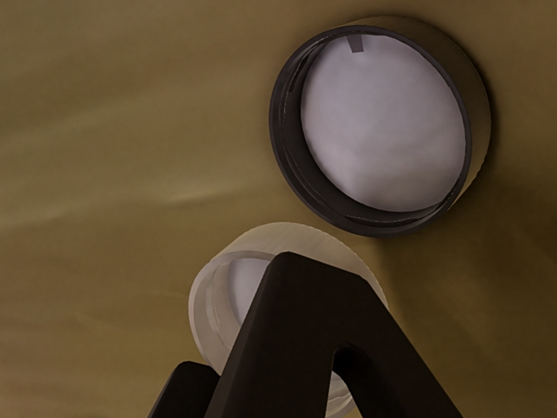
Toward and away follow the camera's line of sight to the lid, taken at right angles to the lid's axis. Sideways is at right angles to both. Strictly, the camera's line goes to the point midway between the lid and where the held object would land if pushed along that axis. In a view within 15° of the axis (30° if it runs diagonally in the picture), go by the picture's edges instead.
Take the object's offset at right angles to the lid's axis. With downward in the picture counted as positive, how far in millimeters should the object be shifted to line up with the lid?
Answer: -16.6 mm

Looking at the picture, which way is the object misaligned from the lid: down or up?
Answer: Down

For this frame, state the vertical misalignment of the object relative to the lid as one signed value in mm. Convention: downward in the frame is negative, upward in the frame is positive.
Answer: -16.6 mm

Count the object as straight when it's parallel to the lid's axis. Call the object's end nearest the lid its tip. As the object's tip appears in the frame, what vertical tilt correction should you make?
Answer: Tip tilted down

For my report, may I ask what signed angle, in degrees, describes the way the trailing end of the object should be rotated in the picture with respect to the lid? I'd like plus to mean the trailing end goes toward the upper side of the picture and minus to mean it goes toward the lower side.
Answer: +4°

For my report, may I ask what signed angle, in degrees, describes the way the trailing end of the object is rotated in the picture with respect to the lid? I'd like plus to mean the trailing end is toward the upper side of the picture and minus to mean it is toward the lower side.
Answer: -4°
